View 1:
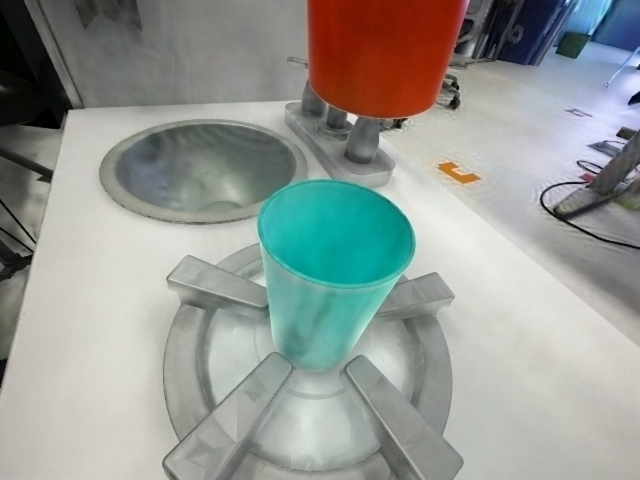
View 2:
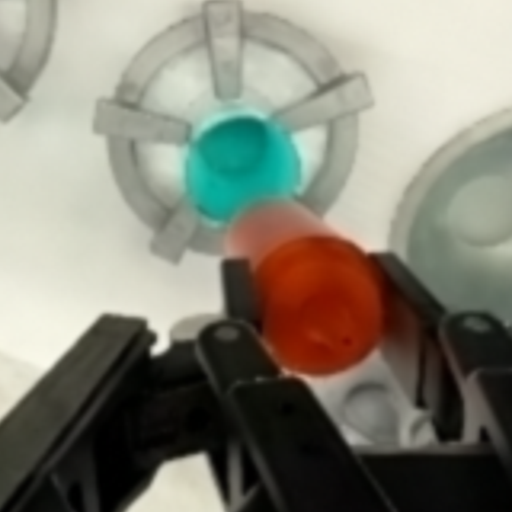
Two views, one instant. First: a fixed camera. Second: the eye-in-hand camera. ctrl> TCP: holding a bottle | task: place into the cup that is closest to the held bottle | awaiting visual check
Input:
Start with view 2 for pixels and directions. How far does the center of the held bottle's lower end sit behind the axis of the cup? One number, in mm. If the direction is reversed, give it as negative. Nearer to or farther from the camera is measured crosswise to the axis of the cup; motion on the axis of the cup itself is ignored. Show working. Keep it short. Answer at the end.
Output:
View 2: leading end at (272, 241), cup at (242, 173)
View 1: leading end at (371, 88), cup at (337, 222)
Let g be the gap along the axis, d the offset away from view 2's camera, and s the offset to the right in view 2
s ≈ 2.5 mm
In view 2 it looks 27.6 mm out along the axis: 0.27 g + 0.96 d - 0.02 s = 27.6
In view 1 it looks 38.0 mm out along the axis: 0.76 g + 0.63 d + 0.11 s = 38.0
Solving: g = 33.6 mm, d = 19.4 mm
So: 19.4
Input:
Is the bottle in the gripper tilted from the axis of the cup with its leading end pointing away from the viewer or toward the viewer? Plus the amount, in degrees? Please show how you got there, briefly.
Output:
Leading end at (272, 241)
50 mm back along its center line: (289, 282)
If it were straight, that would be at (293, 302)
The difference has a component of 19.4 px toward the viewer
At about 3.07 px/mm, that's 19.4 / 3.07 = 6.3 mm
Its rear end leans asin(6.3 / 50) = 7° that way, so its leading end points away from the viewer
So: away, 7°
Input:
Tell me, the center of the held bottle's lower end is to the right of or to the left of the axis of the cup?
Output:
right
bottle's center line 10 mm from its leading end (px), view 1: (380, 47)
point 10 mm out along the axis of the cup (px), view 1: (343, 196)
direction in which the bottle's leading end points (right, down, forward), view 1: [-0.07, 0.63, 0.78]
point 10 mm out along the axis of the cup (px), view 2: (244, 179)
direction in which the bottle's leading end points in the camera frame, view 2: [0.07, -0.17, 0.98]
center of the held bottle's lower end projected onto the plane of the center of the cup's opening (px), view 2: (262, 213)
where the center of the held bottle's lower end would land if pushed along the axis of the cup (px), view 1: (348, 188)
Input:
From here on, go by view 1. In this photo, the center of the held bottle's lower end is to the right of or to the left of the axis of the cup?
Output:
right
